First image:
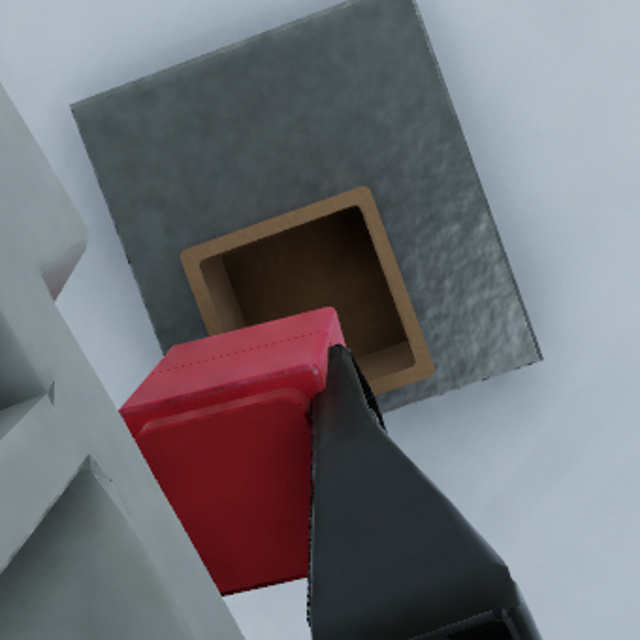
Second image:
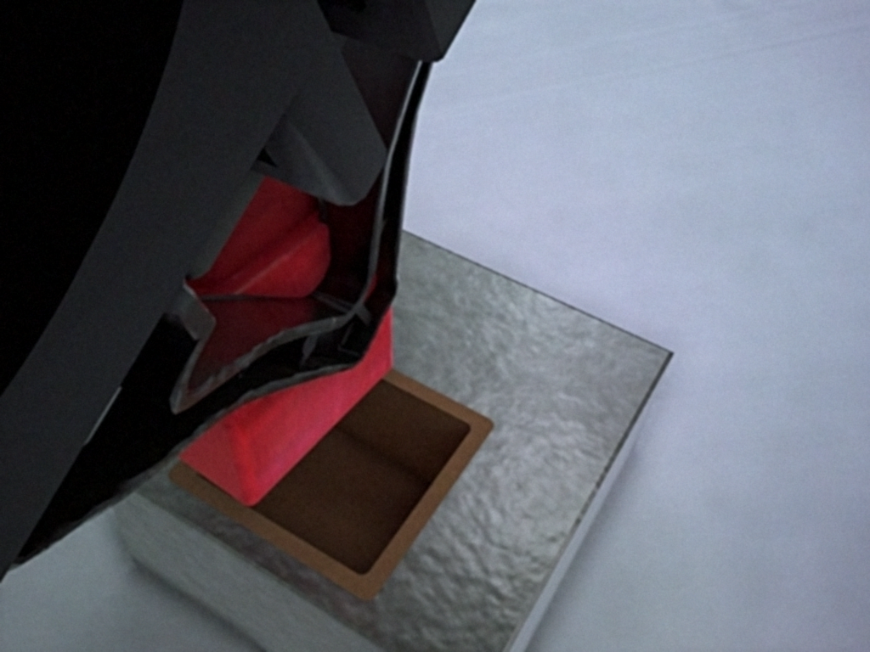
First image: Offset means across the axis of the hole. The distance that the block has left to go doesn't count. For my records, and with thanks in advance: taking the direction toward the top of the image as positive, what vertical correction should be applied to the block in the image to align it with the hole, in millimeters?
+12.9 mm
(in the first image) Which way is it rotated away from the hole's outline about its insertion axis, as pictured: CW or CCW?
CW
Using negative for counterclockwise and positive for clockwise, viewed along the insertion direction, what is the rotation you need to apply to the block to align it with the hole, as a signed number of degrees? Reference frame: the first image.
-5°
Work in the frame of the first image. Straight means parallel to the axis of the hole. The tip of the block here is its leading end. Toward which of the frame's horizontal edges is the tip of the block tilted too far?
Toward the top edge
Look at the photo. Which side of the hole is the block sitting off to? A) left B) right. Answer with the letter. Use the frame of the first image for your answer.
A
